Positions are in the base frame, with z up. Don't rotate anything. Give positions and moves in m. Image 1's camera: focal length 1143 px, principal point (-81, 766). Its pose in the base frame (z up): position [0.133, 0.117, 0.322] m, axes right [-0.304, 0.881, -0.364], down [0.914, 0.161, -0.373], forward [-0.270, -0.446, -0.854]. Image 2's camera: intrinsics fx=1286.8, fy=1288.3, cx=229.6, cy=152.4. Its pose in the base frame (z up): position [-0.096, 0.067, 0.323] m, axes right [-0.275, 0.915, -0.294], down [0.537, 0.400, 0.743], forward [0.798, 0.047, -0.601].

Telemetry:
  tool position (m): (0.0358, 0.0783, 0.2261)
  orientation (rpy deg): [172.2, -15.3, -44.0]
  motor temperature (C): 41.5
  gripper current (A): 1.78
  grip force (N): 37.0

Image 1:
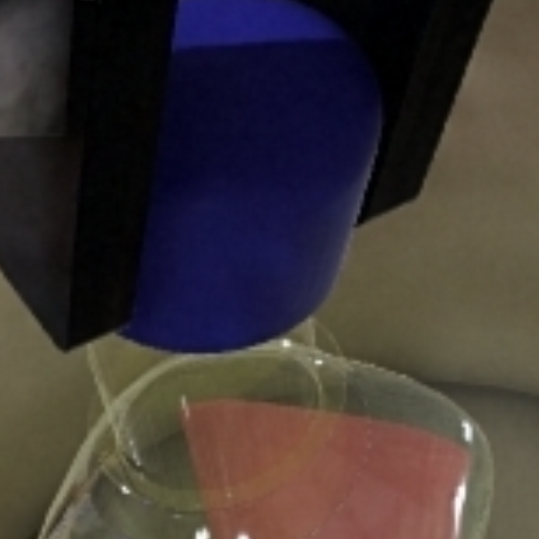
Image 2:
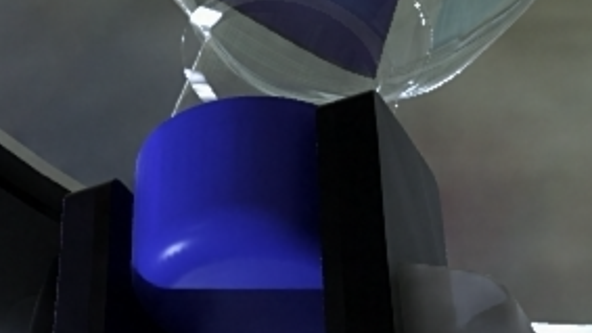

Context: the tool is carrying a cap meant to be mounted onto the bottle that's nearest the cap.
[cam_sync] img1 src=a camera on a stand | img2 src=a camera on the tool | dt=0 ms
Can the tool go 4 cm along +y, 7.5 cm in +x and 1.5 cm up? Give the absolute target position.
(0.1108, 0.1183, 0.2411)
